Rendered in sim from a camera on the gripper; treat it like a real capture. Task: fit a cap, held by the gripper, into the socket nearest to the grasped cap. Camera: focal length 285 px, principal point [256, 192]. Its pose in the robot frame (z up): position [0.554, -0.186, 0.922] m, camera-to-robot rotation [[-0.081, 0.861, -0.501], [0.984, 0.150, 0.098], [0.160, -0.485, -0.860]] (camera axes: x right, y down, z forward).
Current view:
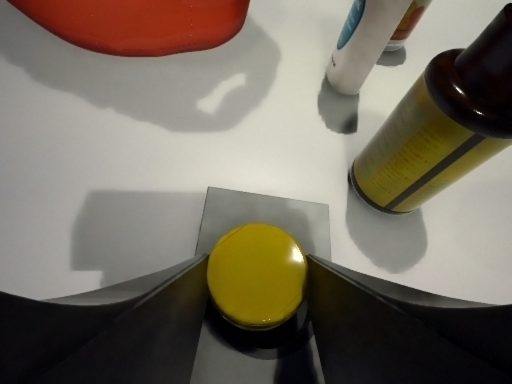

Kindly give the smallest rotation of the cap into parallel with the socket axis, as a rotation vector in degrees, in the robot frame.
[-8, 2, 0]
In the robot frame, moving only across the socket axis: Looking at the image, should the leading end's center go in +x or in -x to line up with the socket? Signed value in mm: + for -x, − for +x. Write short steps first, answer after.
Move right ≈ 5.2 mm, along [-0.08, 1.00, 0.00]
Move down in the image ≈ 4.5 mm, along [1.00, 0.08, 0.00]
x: 5.2 × -0.08 + 4.5 × 1.0 = 4.1 mm
Answer: -4.1
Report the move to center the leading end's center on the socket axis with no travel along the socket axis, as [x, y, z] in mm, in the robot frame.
[4.0, 5.5, 0.0]
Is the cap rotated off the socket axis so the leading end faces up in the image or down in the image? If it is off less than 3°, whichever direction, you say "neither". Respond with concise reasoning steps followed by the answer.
Leading end at [256, 279]
10 mm back along its center line: [257, 272]
If it were straight, that would be at [260, 273]
The difference has a component of 1.1 px up in the image
At about 2.58 px/mm, that's 1.1 / 2.58 = 0.4 mm
Its back end leans asin(0.4 / 10) = 2° that way, so its leading end points down in the image
Answer: neither
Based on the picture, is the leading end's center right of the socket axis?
No
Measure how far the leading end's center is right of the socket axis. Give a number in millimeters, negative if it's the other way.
-5.2
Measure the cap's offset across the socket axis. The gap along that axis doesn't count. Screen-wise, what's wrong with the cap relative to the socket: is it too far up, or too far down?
It's too far up on the screen.
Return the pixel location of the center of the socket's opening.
[267, 292]
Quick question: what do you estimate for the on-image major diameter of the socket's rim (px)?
105
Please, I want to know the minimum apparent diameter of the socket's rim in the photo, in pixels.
97
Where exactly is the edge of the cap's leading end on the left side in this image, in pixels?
[209, 279]
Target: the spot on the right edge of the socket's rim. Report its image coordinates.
[314, 293]
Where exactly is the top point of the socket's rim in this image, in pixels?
[266, 244]
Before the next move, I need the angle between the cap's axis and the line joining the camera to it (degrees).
15
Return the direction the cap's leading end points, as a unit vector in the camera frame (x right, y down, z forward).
[-0.03, 0.53, 0.85]
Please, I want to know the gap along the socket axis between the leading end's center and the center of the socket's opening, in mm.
4.0
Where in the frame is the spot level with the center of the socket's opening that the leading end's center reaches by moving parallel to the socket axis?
[255, 281]
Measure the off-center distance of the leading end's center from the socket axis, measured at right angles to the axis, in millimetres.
6.8
